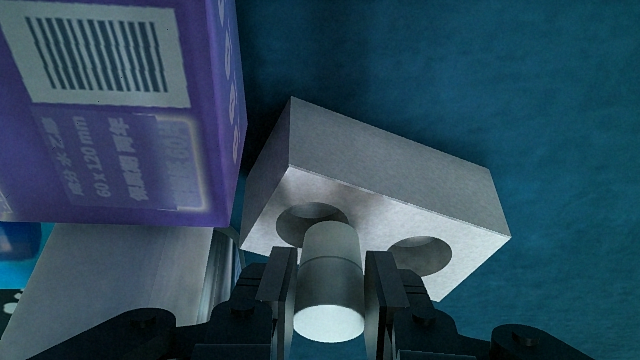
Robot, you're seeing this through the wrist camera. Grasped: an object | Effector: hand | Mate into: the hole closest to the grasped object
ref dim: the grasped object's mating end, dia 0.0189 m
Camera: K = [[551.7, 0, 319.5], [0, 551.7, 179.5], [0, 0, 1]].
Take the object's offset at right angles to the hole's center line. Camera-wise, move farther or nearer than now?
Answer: Nearer
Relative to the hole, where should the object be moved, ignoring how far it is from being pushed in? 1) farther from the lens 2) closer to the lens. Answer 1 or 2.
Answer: 2
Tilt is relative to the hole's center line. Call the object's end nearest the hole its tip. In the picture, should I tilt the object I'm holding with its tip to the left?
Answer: Yes
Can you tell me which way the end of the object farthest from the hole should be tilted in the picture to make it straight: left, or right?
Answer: Right
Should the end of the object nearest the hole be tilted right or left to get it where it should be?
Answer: left
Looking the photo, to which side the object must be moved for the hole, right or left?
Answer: Left
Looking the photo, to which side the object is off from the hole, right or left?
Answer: Right
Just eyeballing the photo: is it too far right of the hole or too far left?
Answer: It's too far right.
